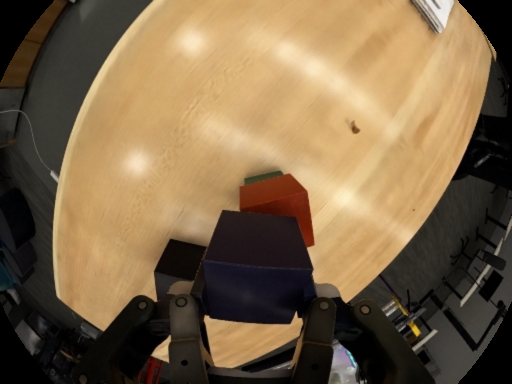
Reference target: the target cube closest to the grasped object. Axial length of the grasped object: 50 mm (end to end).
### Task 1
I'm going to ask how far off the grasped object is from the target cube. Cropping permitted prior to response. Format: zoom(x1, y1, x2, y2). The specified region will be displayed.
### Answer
zoom(130, 150, 350, 370)
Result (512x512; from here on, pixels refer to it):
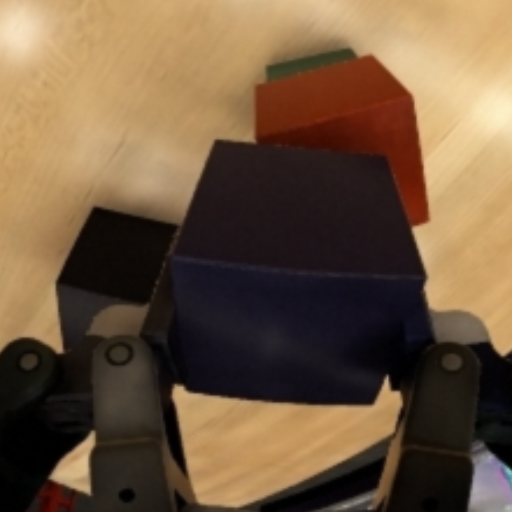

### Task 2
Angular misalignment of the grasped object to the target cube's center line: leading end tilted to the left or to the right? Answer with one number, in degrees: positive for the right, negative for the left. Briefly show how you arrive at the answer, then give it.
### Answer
Leading end at (292, 218)
50 mm back along its center line: (287, 350)
If it were straight, that would be at (312, 346)
The difference has a component of 25.2 px to the left
At about 4.58 px/mm, that's 25.2 / 4.58 = 5.5 mm
Its back end leans asin(5.5 / 50) = 6° that way, so its leading end points to the right
Answer: 6

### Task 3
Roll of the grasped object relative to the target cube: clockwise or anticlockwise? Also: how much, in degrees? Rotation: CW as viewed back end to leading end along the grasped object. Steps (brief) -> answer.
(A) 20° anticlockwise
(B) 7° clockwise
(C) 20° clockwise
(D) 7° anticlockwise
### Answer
Across its leading end, its midline runs from (213, 209) to (371, 224)
Matched to the target cube, that would run from (217, 230) to (372, 202)
So it's rolled about 20° clockwise
Answer: C

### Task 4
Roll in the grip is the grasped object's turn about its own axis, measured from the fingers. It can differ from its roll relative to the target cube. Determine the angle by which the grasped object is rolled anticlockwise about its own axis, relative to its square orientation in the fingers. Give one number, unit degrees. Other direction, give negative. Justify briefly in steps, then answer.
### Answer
Across its leading end, its midline runs from (213, 209) to (371, 224)
Square in the fingers, that would run from (213, 216) to (372, 217)
So it's rolled about 6° clockwise
Answer: -6

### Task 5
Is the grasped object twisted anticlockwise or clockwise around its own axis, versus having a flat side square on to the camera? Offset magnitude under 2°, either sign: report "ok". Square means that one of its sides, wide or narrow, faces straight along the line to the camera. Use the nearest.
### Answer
Clockwise
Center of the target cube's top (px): (350, 185)
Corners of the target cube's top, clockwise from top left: (253, 137), (414, 93), (430, 222), (294, 261)
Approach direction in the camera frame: [-0.09, -0.34, 0.94]
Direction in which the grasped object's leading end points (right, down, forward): [0.02, -0.36, 0.93]
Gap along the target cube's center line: 8.6 mm
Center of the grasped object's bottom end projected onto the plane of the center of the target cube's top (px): (290, 202)
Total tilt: 6°
